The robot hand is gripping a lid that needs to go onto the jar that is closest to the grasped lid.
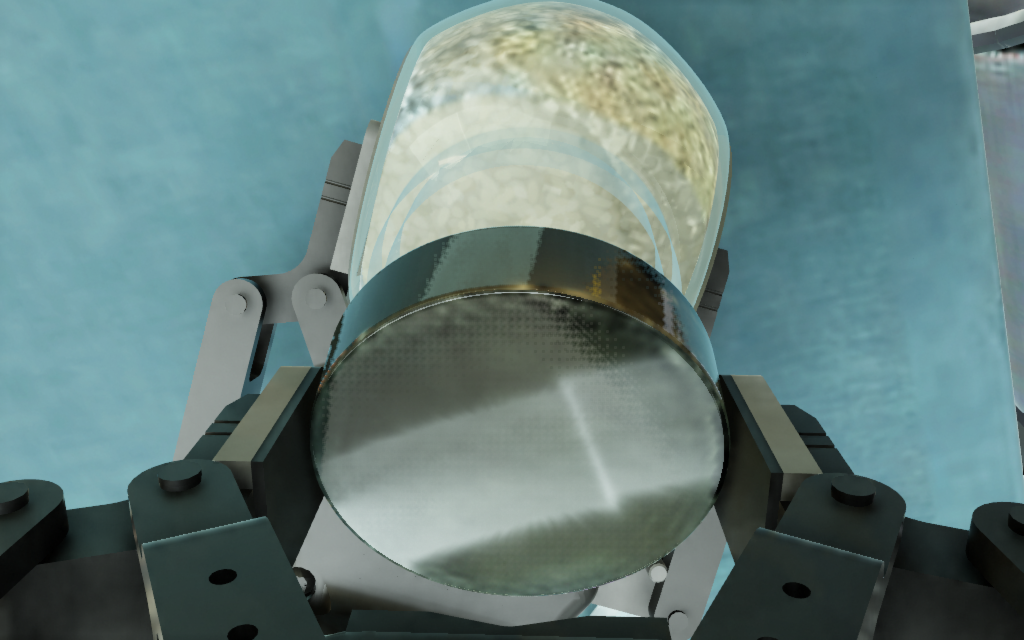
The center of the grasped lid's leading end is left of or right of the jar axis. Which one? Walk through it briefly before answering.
Leading end at [520, 391], jar at [522, 303]
Gap along the axis ≈ 24.2 mm
Pushed straight on, it lands at [525, 330]
Its miss has a component of 5.0 px right
Scale that way ≈ 5.21 px/mm
Offset = 5.0 / 5.21 = 1.0 mm
Answer: Right
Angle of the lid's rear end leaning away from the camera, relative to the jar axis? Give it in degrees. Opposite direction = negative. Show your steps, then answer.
If it were straight, the lid would be seen about 29° from end-on
It's seen about 40° from end-on
Its rear end leans 40 - 29 = 11° away from the camera, so its leading end points towards the camera
Answer: 11
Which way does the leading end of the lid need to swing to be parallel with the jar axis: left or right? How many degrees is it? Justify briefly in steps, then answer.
Leading end at [520, 391]
10 mm back along its center line: [519, 431]
If it were straight, that would be at [518, 422]
The difference has a component of 1.8 px right
At about 6.26 px/mm, that's 1.8 / 6.26 = 0.3 mm
Its rear end leans asin(0.3 / 10) = 2° that way, so its leading end points left
Answer: Right, 2°
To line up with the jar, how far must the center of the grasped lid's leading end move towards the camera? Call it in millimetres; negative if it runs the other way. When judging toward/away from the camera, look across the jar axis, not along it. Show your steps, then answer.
Leading end at [520, 391], jar at [522, 303]
Gap along the axis ≈ 24.2 mm
Pushed straight on, it lands at [525, 330]
Its miss has a component of 26.6 px away from the camera
Scale that way ≈ 4.74 px/mm
Offset = 26.6 / 4.74 = 5.6 mm
Answer: 5.6
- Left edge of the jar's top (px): [364, 290]
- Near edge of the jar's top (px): [536, 147]
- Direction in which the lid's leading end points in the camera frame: [0.03, -0.58, 0.81]
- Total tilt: 11°
